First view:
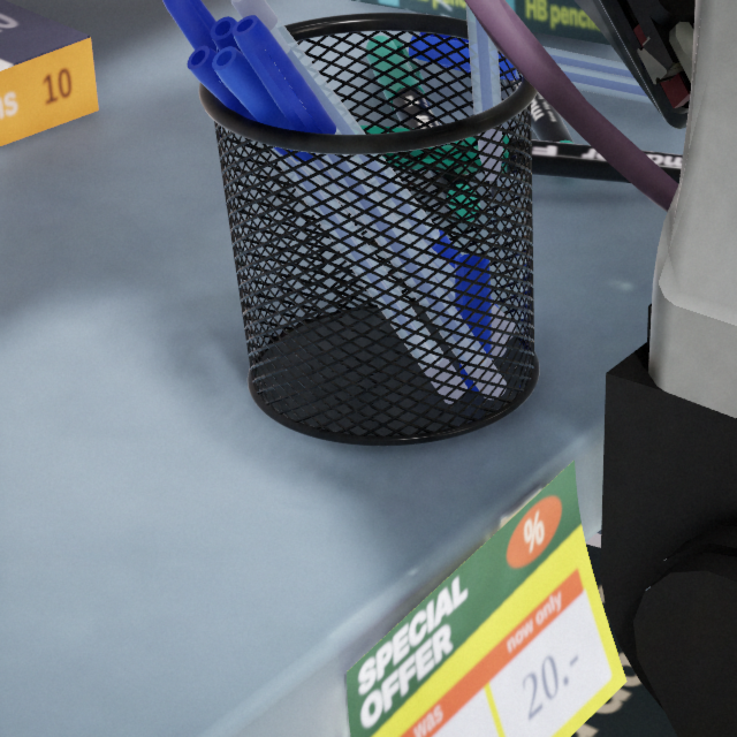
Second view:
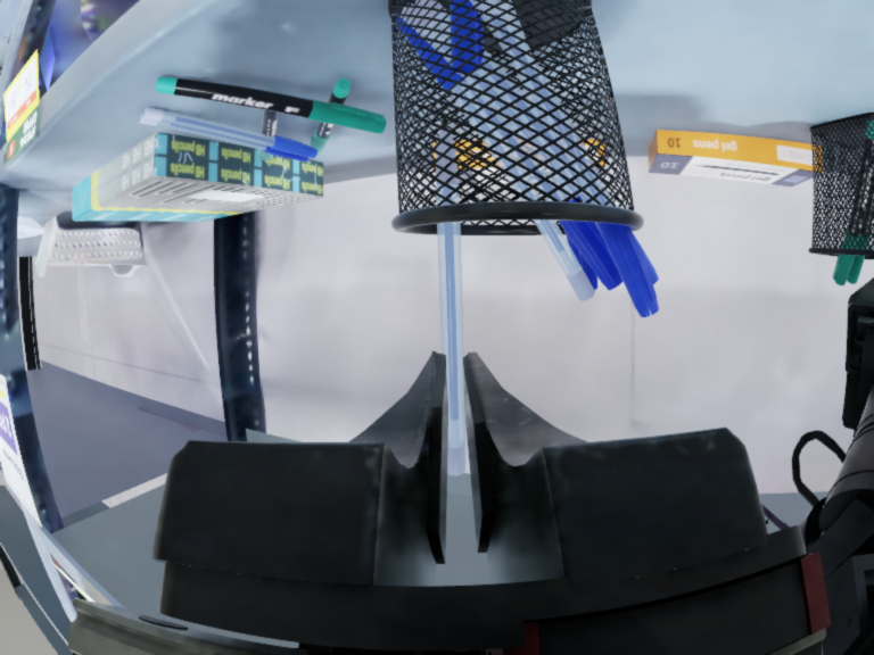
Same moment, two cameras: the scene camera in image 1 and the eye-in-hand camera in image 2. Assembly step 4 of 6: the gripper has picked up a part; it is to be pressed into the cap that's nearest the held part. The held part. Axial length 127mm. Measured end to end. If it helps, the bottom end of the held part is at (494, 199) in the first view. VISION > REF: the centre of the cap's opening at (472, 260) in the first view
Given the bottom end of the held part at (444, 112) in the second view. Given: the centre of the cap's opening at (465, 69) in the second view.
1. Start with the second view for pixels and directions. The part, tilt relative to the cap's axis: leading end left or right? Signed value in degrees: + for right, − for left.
-1
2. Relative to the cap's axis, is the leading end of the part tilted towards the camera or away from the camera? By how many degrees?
3° towards
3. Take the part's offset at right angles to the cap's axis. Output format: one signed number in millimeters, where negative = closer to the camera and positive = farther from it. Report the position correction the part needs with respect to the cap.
0.8
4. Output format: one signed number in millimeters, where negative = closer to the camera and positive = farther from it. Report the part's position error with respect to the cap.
-0.8
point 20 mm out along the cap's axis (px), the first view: (470, 193)
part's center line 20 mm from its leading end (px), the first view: (489, 130)
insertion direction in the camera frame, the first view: [0.05, 0.88, 0.47]
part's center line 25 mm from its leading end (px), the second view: (447, 186)
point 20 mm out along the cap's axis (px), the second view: (467, 123)
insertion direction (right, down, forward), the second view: [-0.02, -0.99, -0.16]
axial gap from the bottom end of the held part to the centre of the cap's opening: 16.3 mm
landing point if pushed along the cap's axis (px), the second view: (443, 69)
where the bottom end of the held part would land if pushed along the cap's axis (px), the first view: (496, 253)
